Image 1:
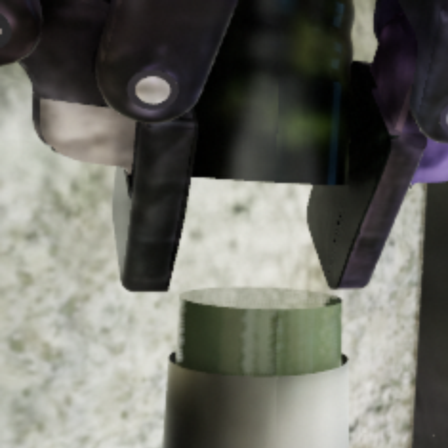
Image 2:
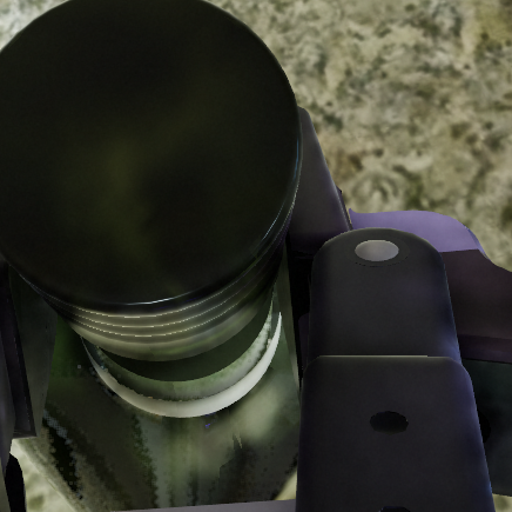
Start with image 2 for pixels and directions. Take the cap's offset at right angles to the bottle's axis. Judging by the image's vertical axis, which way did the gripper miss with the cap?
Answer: Up
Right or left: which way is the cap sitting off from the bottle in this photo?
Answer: left
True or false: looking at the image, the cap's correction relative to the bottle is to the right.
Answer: True
